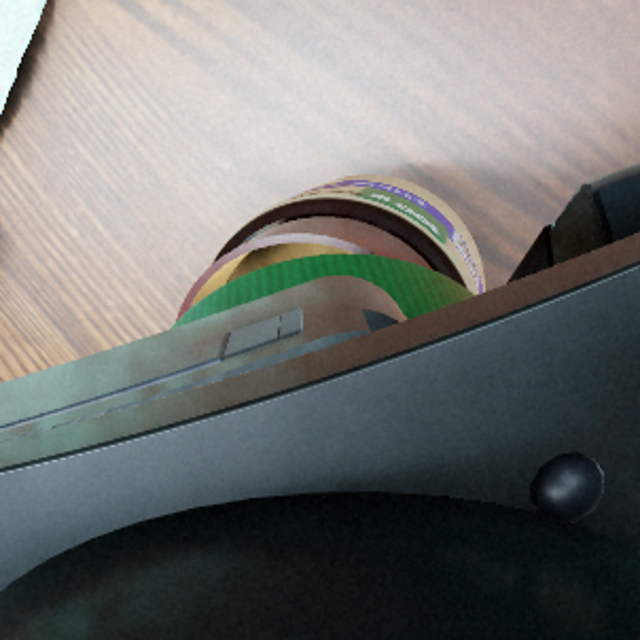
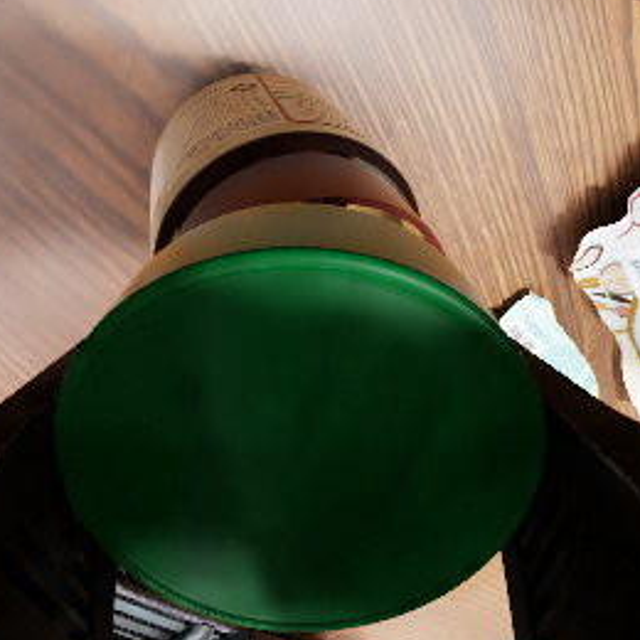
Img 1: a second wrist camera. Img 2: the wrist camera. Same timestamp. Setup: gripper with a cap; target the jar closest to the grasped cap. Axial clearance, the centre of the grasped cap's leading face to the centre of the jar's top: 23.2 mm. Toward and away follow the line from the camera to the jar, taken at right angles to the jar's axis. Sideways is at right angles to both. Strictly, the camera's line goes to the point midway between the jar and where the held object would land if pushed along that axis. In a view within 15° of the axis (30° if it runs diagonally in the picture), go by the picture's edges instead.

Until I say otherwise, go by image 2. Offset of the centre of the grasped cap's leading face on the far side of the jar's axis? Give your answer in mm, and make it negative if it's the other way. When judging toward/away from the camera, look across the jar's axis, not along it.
-7
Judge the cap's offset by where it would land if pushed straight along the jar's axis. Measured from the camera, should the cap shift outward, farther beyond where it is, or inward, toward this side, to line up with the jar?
Outward
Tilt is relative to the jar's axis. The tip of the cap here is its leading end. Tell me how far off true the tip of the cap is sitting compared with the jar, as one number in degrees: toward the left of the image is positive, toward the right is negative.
-9.3°
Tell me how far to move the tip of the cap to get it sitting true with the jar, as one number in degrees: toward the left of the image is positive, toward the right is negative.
9.3°
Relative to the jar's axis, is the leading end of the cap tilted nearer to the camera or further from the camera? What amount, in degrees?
Further, 20.1 deg
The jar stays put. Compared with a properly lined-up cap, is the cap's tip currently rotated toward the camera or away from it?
The tip is rotated 20.1° away from the camera.
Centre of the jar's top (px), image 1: [306, 377]
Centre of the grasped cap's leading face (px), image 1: [335, 434]
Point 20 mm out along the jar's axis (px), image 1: [279, 416]
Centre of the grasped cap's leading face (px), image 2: [300, 403]
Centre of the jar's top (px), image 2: [320, 325]
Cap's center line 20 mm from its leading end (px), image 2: [299, 478]
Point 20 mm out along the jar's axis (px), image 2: [351, 394]
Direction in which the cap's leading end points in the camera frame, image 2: [-0.02, -0.18, 0.98]
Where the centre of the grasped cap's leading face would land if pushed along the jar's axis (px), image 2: [272, 318]
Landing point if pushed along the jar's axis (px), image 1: [360, 385]
